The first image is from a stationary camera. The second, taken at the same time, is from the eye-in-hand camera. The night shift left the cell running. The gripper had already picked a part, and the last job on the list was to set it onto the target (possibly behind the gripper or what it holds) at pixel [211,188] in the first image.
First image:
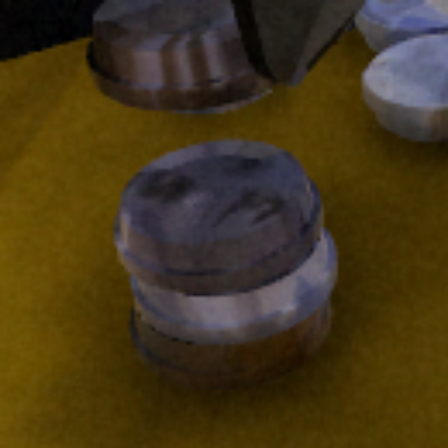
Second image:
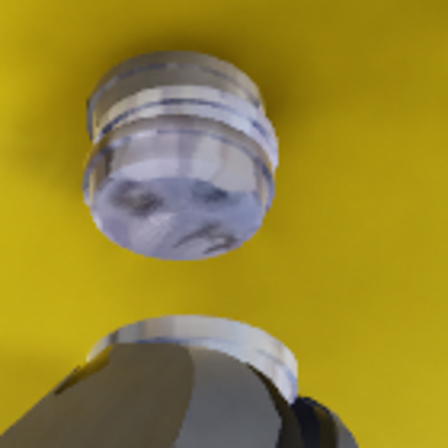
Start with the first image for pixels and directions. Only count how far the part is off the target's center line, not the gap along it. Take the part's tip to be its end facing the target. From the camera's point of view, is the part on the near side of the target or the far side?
The near side.
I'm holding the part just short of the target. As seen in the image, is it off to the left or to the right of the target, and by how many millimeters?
To the right, 2.4 mm
